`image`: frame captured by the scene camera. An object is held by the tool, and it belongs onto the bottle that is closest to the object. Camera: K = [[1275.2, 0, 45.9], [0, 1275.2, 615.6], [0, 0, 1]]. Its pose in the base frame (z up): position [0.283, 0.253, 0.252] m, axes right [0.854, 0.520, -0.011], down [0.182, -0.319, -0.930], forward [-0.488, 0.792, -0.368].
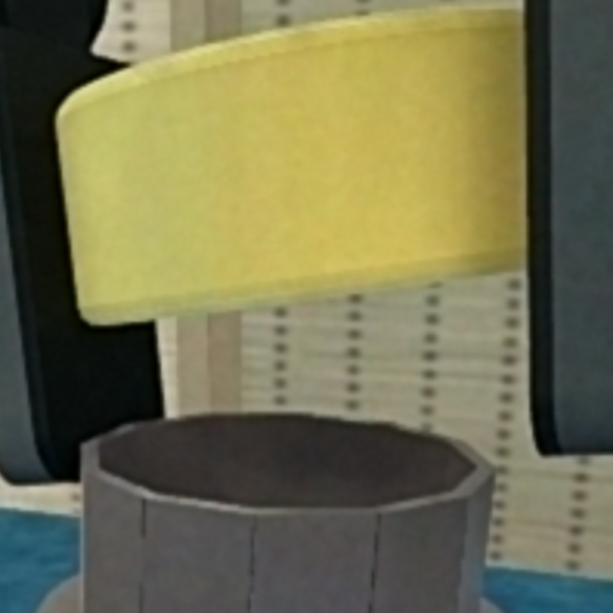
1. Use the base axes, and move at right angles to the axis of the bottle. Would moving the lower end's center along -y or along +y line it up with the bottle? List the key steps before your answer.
Move right ≈ -2.2 mm, along [0.94, 0.35, 0.00]
Move to the far side ≈ -5.3 mm, along [-0.35, 0.94, 0.00]
y: -2.2 × 0.35 + -5.3 × 0.94 = -5.8 mm
Answer: -y
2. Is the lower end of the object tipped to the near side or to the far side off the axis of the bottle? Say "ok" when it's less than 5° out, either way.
Near side
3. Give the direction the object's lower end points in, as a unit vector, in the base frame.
[0.18, -0.06, -0.98]
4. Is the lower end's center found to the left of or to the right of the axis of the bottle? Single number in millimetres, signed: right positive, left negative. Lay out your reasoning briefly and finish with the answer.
Lower end at (318, 295), bottle at (281, 455)
Gap along the axis ≈ 12.6 mm
Pushed straight on, it lands at (308, 441)
Its miss has a component of 26.2 px right
Scale that way ≈ 11.82 px/mm
Offset = 26.2 / 11.82 = 2.2 mm
Answer: 2.2
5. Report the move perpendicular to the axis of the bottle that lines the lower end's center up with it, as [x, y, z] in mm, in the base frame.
[-0.2, -5.7, 0.0]
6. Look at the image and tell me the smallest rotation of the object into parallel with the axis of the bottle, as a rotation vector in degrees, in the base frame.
[3, 10, 0]
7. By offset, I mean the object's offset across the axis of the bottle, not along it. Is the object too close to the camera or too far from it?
Too far
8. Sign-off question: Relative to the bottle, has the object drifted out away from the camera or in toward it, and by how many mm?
Out away from the camera, 5.3 mm
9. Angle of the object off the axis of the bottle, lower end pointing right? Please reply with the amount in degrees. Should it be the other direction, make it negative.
8
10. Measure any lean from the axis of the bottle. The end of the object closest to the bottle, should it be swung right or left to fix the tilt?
It should be swung left.
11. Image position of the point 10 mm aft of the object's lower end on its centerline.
(307, 171)
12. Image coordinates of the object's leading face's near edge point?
(315, 299)
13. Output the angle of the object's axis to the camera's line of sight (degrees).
89
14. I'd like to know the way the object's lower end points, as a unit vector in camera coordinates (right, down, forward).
[0.13, 0.96, 0.23]
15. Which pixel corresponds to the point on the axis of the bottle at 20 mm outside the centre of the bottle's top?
(295, 207)
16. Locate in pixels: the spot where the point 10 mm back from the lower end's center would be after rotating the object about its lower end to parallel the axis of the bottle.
(326, 169)
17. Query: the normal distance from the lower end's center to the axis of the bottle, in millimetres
5.8
